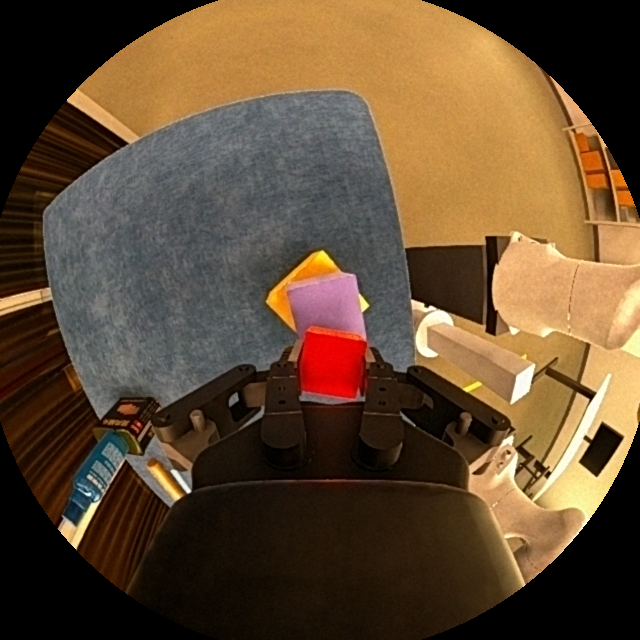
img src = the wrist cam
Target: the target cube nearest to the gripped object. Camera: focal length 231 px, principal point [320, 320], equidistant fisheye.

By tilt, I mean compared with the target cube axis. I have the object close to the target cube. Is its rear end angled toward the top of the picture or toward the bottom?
Top
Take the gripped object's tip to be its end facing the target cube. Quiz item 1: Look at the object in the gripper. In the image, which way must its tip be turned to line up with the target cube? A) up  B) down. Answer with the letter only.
A
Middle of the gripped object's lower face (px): [331, 354]
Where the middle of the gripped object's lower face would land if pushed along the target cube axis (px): [328, 349]
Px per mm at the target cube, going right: 1.4
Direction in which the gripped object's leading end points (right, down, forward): [0.05, -0.05, 1.00]
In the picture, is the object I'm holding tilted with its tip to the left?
No
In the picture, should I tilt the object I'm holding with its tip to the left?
Yes
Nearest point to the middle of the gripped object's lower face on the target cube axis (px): [331, 319]
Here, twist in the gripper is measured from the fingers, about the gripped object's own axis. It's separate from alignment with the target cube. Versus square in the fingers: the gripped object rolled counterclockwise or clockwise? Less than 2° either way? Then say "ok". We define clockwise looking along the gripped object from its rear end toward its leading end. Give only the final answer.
Clockwise
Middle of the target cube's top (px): [328, 316]
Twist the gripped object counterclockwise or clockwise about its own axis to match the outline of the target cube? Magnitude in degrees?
Counterclockwise, 22°
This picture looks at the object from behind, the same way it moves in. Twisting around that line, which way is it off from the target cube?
Clockwise.
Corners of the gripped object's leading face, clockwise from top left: [311, 326], [360, 334], [350, 381], [303, 373]
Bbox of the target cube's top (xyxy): [285, 274, 367, 356]
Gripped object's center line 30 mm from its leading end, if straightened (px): [341, 374]
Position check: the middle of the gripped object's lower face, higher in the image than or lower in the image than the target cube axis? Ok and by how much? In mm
Lower, 25.3 mm
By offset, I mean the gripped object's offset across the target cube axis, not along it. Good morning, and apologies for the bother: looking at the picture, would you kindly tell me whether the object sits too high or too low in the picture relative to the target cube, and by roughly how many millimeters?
Too low, by 25.3 mm
